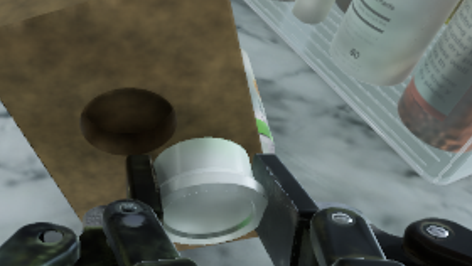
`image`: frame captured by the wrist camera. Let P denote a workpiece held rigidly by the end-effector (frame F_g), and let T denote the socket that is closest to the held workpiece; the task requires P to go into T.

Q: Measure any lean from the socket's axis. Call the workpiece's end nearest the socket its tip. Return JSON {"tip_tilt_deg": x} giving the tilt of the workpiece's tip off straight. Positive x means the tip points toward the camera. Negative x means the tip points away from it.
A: {"tip_tilt_deg": 5}

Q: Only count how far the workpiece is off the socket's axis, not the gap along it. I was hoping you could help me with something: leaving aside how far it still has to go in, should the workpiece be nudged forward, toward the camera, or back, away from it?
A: forward

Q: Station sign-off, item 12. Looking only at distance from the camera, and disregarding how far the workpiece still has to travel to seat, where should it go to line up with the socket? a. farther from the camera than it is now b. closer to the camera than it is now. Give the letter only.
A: b

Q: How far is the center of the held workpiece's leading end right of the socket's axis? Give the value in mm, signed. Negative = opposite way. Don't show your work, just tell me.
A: 21

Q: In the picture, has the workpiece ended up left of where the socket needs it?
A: No
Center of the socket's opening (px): [128, 124]
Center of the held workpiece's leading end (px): [200, 166]
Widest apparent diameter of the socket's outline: 97 px
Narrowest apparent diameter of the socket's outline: 67 px
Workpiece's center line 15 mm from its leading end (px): [206, 210]
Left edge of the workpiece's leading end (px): [151, 171]
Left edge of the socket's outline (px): [80, 128]
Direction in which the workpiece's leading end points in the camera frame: [-0.03, -0.77, 0.64]
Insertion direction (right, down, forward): [-0.01, -0.72, 0.69]
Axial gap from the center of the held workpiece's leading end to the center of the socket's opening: 16 mm
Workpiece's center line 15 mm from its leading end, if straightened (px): [206, 208]
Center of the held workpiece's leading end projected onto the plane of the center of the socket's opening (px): [194, 127]
